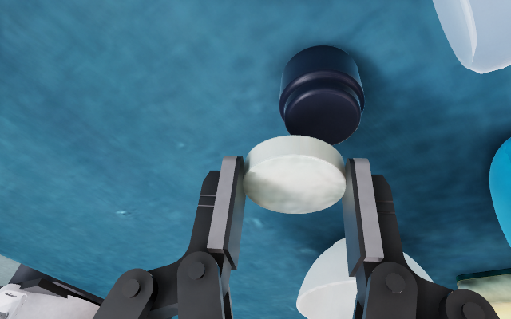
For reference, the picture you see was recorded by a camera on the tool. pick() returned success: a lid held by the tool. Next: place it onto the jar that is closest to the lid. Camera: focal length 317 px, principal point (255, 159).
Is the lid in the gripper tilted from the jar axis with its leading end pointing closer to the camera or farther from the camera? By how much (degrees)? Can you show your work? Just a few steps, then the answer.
If it were straight, the lid would be seen about 48° from end-on
It's seen about 53° from end-on
Its rear end leans 53 - 48 = 5° farther from the camera, so its leading end points closer to the camera
Answer: Closer, 5 degrees
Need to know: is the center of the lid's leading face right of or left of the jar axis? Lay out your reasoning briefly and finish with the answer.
Leading end at (293, 167), jar at (322, 121)
Gap along the axis ≈ 27.1 mm
Pushed straight on, it lands at (294, 124)
Its miss has a component of 27.7 px left
Scale that way ≈ 2.2 px/mm
Offset = 27.7 / 2.2 = 12.6 mm
Answer: Left
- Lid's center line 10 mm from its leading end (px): (293, 188)
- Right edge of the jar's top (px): (361, 119)
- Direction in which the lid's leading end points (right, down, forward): [0.08, -0.78, 0.62]
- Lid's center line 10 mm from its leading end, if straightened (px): (293, 187)
